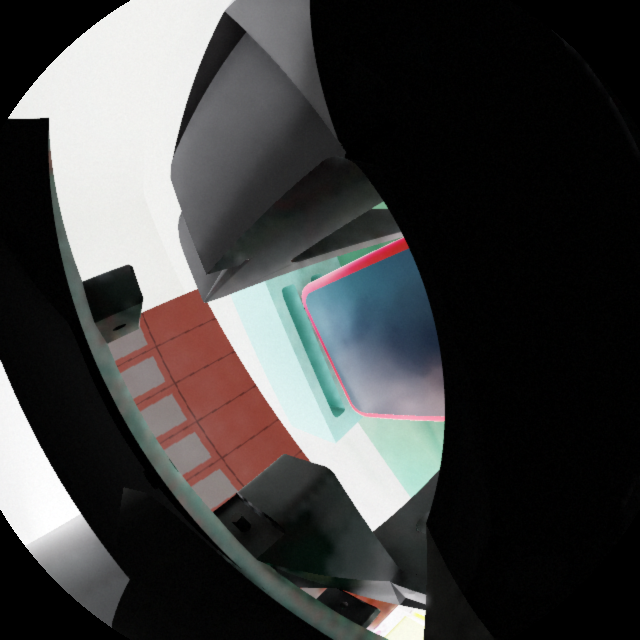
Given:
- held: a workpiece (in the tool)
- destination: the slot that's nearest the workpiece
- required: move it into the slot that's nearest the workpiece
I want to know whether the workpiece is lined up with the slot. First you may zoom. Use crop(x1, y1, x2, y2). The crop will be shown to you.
crop(210, 220, 460, 470)
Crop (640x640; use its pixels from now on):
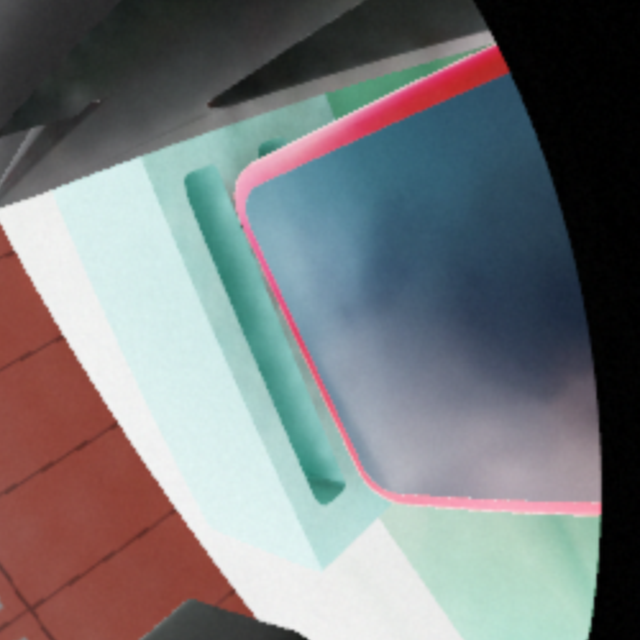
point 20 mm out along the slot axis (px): (331, 349)
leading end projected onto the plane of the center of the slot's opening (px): (295, 346)
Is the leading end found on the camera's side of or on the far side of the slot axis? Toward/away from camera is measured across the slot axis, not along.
far side
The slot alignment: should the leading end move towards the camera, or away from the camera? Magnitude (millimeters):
towards, 7.2 mm
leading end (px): (309, 346)
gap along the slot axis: 5.0 mm
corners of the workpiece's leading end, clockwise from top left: (226, 202), (252, 190), (381, 469), (362, 488)
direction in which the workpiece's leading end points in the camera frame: [-0.62, 0.19, 0.76]
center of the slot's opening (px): (270, 348)
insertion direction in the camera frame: [-0.62, 0.10, 0.77]
